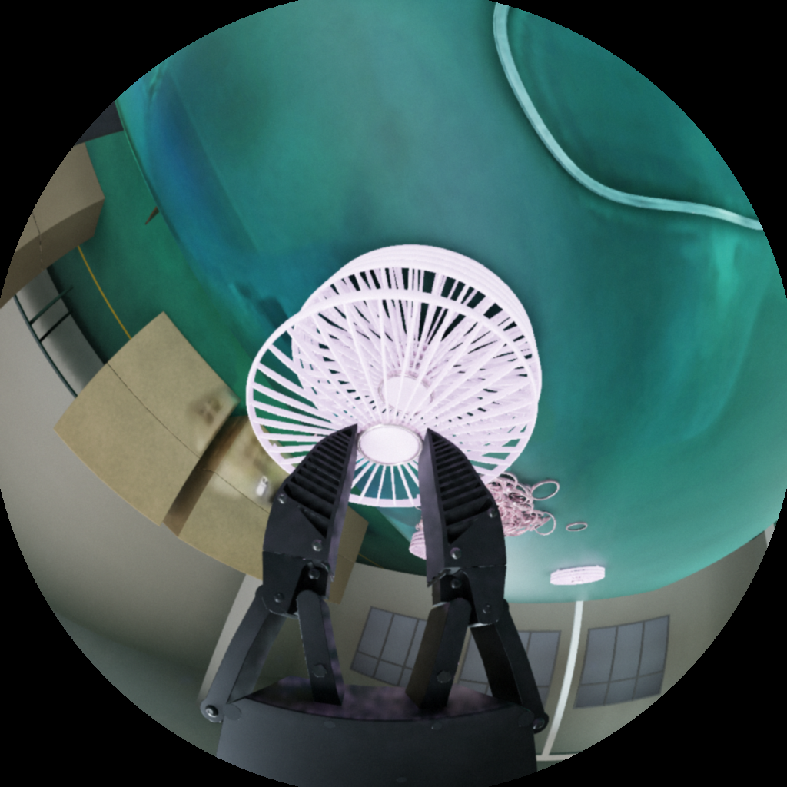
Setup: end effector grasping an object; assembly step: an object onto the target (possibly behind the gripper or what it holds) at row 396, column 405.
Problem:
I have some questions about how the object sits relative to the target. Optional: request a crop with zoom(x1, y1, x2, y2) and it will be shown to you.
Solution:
zoom(180, 230, 610, 660)
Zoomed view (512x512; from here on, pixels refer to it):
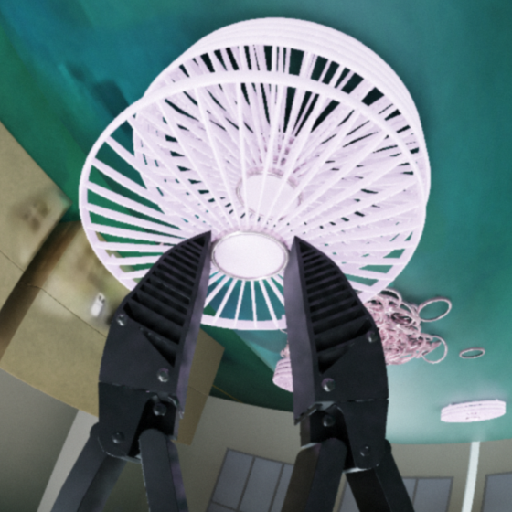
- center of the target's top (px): x=268, y=198
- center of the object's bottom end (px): x=250, y=235
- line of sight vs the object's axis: 48°
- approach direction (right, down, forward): [0.26, -0.70, 0.67]
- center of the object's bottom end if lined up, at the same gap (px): x=256, y=234
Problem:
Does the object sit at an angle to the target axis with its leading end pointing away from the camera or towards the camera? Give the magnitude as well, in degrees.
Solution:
8° away
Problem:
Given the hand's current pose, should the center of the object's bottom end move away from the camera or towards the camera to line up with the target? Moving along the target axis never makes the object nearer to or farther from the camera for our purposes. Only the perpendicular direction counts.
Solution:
towards
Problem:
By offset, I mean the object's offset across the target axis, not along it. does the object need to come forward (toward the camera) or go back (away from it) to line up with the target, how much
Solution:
forward, 2.4 mm
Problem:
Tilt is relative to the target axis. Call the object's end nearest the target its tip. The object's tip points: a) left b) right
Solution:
a
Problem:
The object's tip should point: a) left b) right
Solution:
b
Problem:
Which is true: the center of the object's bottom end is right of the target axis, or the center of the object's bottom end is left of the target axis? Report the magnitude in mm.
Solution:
1.9 mm left
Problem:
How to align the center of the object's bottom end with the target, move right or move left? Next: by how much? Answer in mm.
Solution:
1.9 mm right
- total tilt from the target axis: 15°
